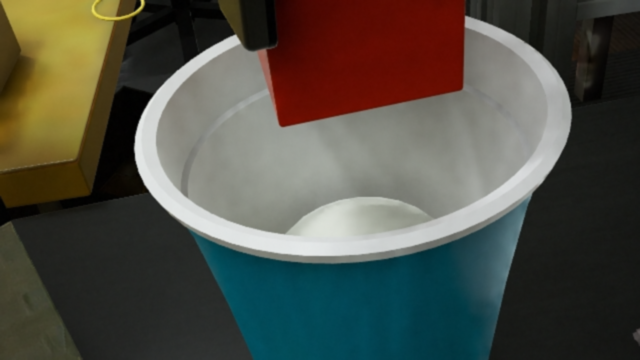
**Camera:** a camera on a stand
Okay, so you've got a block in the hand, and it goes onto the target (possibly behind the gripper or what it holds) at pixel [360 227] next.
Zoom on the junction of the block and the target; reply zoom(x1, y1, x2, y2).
zoom(170, 0, 520, 350)
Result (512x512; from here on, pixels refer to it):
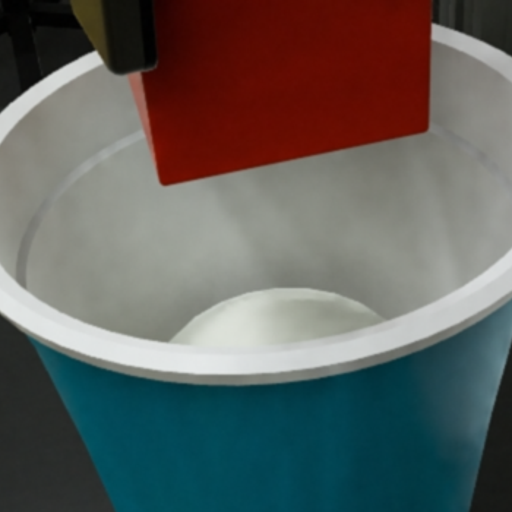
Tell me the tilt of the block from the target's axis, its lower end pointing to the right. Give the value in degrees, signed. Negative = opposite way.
0
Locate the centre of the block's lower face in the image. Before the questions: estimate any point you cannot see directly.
[264, 95]
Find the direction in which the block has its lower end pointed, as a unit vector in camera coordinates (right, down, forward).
[0.11, 0.78, 0.62]
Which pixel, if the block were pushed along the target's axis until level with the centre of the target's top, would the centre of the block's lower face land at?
[282, 278]
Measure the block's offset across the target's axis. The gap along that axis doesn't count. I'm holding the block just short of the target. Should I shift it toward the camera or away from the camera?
I should shift it toward the camera.
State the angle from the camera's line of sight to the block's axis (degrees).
60°
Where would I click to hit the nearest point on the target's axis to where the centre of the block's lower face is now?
[258, 145]
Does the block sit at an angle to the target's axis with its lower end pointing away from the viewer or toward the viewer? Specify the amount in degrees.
0°
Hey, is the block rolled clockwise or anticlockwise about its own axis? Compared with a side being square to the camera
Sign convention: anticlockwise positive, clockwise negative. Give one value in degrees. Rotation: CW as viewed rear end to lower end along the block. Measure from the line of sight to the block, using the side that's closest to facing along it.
11
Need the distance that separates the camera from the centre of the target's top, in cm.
19.6 cm
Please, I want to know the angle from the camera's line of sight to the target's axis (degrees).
47°
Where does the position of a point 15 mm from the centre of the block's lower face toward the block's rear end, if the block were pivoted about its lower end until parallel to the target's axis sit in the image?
[256, 16]
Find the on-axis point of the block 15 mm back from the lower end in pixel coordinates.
[257, 15]
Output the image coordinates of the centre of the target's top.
[278, 332]
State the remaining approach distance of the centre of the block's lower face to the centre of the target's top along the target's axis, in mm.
41.3 mm
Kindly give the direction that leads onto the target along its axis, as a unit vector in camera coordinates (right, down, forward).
[0.11, 0.77, 0.63]
